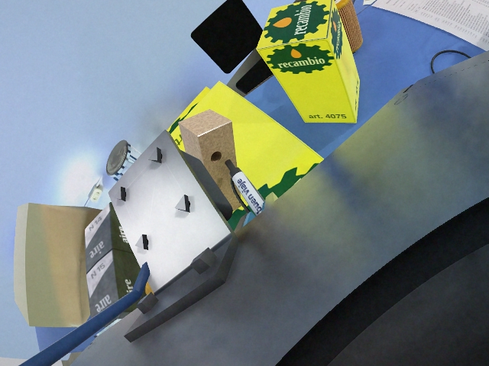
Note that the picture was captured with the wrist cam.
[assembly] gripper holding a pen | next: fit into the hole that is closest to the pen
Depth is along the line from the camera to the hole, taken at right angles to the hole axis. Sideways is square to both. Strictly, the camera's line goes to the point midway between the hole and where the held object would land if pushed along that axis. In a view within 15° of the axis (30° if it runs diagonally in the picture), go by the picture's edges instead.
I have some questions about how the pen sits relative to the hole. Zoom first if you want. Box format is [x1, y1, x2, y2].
[170, 110, 270, 210]
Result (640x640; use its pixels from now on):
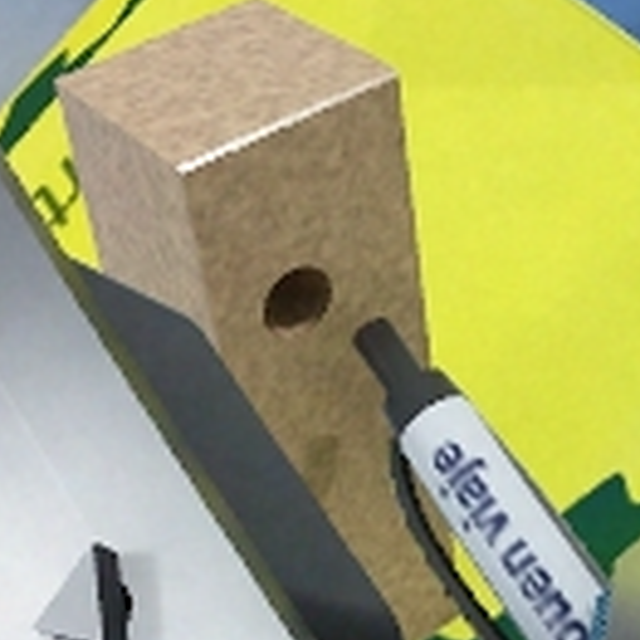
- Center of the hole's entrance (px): [297, 303]
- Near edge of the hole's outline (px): [273, 285]
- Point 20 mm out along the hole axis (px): [402, 381]
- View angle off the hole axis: 44 deg
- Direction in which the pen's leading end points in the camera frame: [-0.52, -0.73, 0.46]
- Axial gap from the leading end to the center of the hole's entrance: 5.5 mm
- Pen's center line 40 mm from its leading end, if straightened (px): [606, 507]
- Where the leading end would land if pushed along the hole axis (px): [344, 313]
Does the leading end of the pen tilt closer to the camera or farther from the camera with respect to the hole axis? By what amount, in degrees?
Closer, 9 deg
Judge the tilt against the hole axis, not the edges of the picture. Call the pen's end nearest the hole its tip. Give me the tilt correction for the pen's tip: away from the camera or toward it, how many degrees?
Away from the camera, 9°
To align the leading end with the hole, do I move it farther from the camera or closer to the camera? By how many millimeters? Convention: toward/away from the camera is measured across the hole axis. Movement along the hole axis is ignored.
Closer, 7.2 mm
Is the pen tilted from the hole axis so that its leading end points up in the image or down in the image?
Up
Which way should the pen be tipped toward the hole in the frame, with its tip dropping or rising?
dropping
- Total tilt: 18 deg
